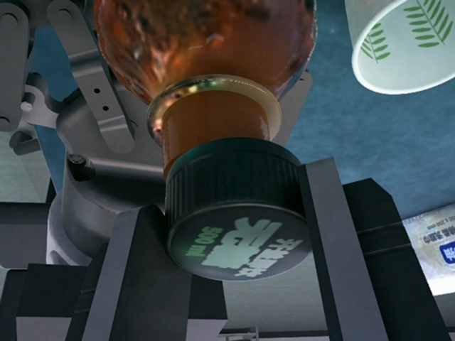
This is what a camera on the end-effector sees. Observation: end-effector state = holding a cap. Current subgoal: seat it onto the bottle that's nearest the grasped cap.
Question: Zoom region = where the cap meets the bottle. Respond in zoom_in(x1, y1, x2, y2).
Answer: zoom_in(100, 20, 360, 280)
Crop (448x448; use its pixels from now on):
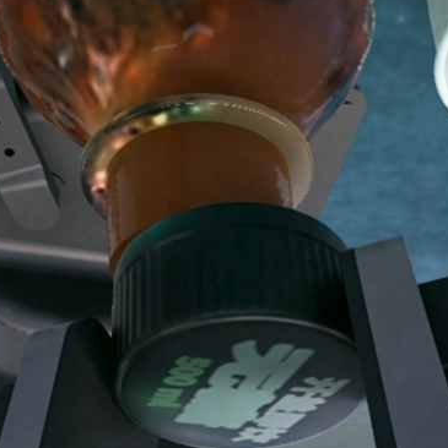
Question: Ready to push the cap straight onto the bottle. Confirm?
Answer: Not yet. Swing the cap's rear end 10° away from the viewer, pivoting on its leading end. Move the cap 3.7 mm to the left. Then slide it straight on.
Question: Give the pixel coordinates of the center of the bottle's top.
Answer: (205, 269)
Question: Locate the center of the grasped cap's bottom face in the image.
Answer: (234, 285)
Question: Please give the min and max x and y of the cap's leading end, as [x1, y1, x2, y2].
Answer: [114, 199, 354, 352]
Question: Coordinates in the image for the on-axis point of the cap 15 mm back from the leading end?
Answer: (240, 387)
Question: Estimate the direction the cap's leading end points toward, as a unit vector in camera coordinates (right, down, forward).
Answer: [-0.03, -0.75, 0.66]
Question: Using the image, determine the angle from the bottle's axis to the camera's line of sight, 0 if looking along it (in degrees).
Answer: 60°
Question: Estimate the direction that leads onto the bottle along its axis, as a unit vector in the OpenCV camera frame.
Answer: [-0.05, -0.85, 0.52]
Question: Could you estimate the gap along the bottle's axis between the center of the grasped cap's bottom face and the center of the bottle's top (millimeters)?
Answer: 3.0 mm
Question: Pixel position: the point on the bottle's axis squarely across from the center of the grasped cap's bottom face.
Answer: (206, 289)
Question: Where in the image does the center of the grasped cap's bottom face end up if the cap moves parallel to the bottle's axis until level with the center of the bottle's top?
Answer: (233, 265)
